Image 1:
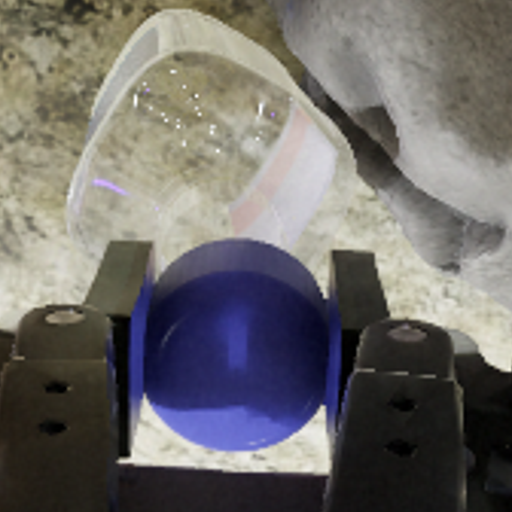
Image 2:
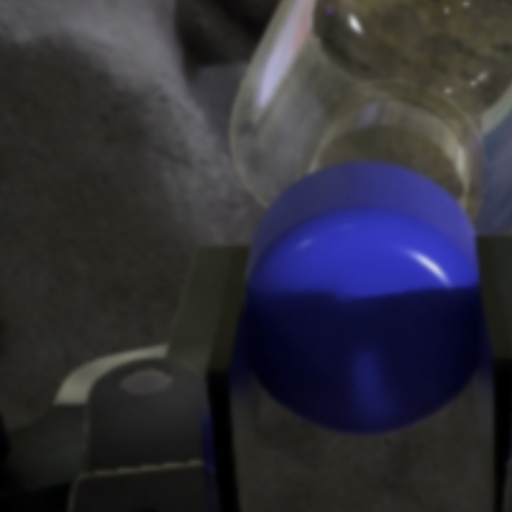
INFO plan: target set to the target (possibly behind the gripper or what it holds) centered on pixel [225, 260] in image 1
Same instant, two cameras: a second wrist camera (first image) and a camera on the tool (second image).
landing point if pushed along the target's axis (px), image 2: (383,192)
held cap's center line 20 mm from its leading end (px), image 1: (235,374)
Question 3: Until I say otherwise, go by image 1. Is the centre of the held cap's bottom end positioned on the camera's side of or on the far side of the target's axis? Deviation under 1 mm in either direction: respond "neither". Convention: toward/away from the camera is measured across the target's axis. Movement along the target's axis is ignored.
far side
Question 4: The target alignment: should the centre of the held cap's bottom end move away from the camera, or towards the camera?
towards
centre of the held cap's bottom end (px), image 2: (364,270)
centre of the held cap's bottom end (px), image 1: (236,326)
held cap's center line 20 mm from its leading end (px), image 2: (362,337)
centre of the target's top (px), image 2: (383,202)
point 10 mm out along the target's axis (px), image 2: (378,226)
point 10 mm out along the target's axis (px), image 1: (228,276)
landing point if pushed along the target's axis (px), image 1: (225,268)
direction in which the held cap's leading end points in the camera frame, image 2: [0.04, -0.34, 0.94]
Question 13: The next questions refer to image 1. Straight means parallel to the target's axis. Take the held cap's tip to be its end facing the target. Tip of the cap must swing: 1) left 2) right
1
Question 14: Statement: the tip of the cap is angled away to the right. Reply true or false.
true
